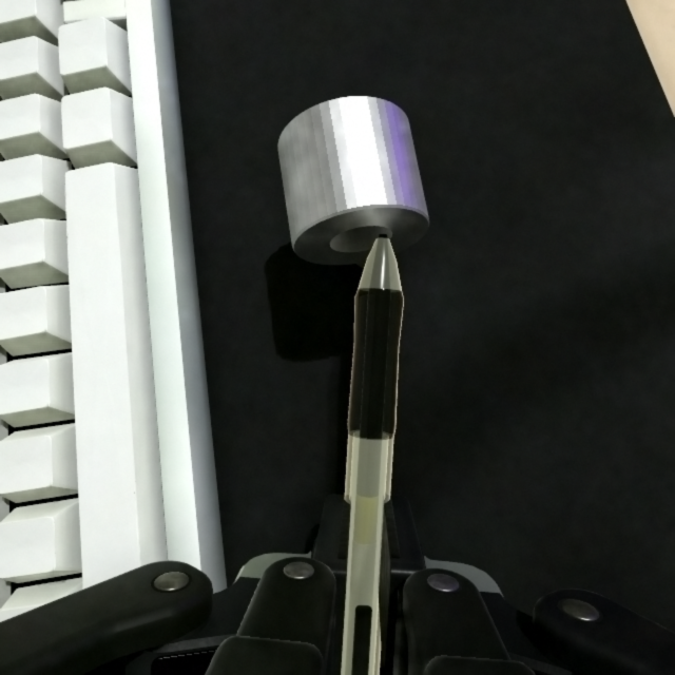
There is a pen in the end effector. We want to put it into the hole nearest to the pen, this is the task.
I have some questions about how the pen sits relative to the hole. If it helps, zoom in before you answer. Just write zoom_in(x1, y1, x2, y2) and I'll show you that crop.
zoom_in(200, 180, 460, 440)
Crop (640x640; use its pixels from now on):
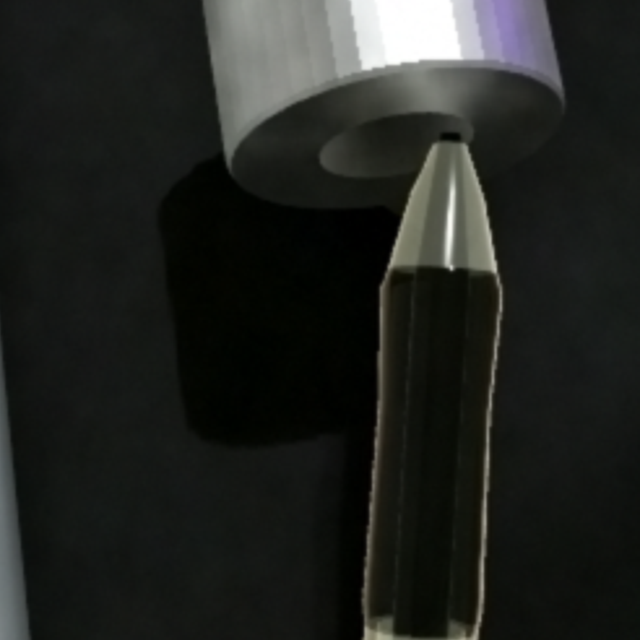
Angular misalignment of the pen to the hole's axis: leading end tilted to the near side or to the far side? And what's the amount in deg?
near side, 11 deg
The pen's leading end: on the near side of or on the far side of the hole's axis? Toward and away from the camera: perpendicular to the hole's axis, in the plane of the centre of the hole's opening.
near side
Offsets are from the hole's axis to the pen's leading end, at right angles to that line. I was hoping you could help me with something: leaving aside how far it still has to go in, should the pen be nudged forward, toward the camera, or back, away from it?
back
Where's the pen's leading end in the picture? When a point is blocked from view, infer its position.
[450, 128]
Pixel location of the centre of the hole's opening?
[396, 146]
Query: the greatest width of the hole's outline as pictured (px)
158 px
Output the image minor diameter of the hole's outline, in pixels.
59 px
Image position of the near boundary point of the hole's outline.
[389, 116]
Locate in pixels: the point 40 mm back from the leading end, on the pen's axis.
[425, 549]
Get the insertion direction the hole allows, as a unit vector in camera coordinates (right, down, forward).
[-0.15, -0.97, 0.19]
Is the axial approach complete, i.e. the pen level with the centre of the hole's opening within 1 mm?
yes
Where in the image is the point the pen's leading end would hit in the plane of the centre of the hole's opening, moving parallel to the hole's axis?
[450, 126]
